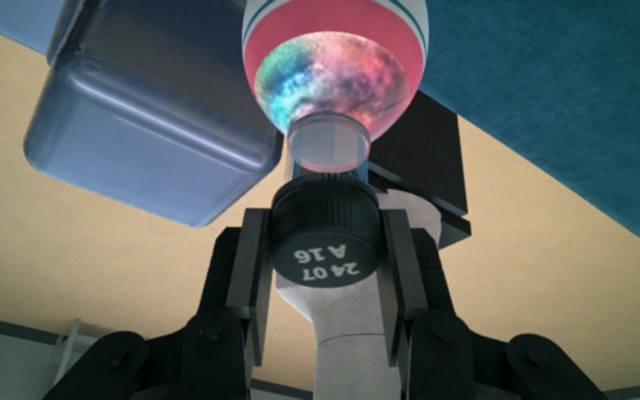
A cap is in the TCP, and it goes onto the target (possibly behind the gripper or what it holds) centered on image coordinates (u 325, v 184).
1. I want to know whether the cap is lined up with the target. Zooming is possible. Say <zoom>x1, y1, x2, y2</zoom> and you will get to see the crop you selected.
<zoom>230, 130, 420, 320</zoom>
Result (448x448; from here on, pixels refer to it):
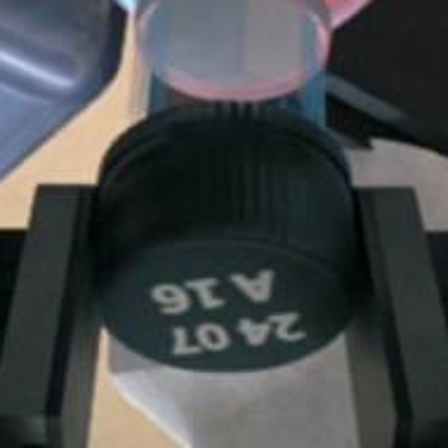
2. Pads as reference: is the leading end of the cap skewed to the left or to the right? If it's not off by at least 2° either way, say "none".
none
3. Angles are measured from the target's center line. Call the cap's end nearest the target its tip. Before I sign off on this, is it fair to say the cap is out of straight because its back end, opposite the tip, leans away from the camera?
No
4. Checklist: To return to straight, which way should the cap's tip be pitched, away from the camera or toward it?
The tip should be pitched 6° toward the camera.
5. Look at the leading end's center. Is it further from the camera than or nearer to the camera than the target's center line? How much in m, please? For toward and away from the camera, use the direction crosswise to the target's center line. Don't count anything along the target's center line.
Nearer, 0.0033 m
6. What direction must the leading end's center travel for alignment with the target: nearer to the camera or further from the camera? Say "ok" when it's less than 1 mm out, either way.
Further
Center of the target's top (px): (226, 128)
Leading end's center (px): (224, 183)
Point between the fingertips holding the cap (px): (224, 277)
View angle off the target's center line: 56°
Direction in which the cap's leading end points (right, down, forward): [0.00, -0.78, 0.63]
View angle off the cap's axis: 52°
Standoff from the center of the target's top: 0.0105 m
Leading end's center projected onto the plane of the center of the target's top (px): (229, 113)
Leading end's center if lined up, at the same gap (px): (221, 197)
